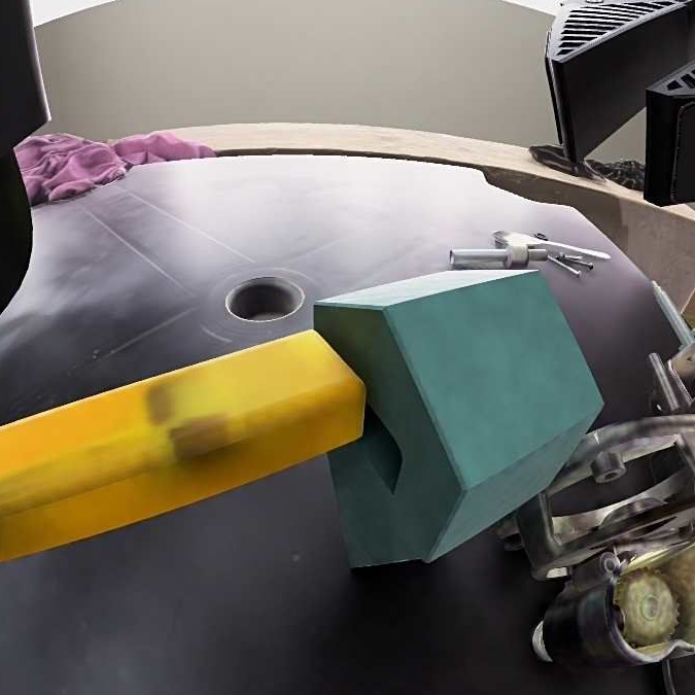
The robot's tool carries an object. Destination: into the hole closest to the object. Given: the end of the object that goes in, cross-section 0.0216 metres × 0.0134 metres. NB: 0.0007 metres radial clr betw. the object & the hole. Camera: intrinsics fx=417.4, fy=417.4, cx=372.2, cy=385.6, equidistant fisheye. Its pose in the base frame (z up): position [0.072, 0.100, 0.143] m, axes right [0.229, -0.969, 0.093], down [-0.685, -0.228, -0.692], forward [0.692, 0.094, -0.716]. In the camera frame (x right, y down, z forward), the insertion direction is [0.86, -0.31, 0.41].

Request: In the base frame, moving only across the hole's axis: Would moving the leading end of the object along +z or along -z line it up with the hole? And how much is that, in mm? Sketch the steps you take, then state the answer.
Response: Move toward the bottom of the picture ≈ 11.3 mm, along [-0.58, -0.56, -0.60]
Move to the far side ≈ 1.9 mm, along [0.43, 0.41, -0.80]
z: 11.3 × -0.6 + 1.9 × -0.8 = -8.3 mm
Answer: -z, 8.3 mm
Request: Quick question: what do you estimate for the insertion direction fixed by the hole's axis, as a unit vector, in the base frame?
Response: [0.69, -0.72, 0.00]
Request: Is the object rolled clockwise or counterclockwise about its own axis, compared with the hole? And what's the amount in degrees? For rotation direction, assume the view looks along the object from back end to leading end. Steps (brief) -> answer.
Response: Across its leading end, its midline runs from (341, 402) to (342, 350)
Matched to the hole, that would run from (340, 400) to (344, 352)
So it's rolled about 5° counterclockwise
Answer: Counterclockwise, 5°
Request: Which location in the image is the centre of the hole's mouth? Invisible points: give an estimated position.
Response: (367, 431)
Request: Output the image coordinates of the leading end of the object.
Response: (342, 378)
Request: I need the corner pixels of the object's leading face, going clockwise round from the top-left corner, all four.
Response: (320, 324), (370, 383), (366, 436), (321, 374)
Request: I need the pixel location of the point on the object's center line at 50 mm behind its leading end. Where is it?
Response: (83, 457)
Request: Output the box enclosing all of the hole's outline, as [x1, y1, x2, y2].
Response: [339, 367, 404, 495]
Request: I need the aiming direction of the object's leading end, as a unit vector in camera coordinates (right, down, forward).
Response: [0.87, -0.27, 0.41]
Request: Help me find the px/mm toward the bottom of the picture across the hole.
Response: 5.1
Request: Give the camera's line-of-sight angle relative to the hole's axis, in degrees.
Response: 69°
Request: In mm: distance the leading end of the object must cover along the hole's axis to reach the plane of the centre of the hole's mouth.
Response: 1.7 mm
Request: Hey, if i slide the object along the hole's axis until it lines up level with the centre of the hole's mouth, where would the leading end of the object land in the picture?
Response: (350, 375)
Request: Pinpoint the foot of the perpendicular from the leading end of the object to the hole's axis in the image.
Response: (359, 434)
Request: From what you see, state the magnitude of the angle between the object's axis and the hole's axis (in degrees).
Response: 2°
